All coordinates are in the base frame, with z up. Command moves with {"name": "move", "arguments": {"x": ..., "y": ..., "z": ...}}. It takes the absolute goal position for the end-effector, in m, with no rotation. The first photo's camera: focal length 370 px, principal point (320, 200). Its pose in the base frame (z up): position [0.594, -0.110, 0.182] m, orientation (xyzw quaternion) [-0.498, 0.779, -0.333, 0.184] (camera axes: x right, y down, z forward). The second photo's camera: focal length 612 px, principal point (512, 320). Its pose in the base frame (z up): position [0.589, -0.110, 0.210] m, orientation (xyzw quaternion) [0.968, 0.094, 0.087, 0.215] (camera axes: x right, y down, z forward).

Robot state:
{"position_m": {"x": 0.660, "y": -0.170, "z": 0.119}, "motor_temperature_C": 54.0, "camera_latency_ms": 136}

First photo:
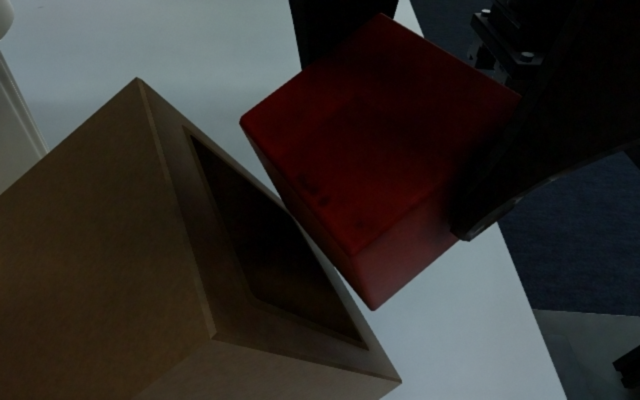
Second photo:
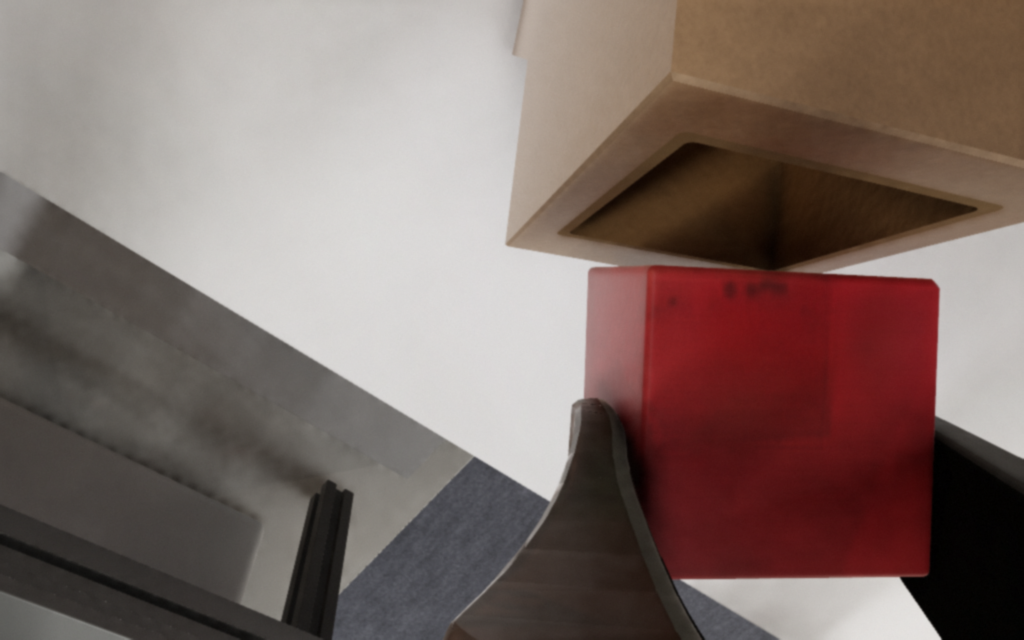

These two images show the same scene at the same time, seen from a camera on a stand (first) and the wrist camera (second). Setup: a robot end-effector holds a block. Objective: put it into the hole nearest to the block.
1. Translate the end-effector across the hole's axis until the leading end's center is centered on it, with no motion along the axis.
{"name": "move", "arguments": {"x": 0.659, "y": -0.169, "z": 0.121}}
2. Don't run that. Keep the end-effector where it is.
{"name": "move", "arguments": {"x": 0.660, "y": -0.170, "z": 0.119}}
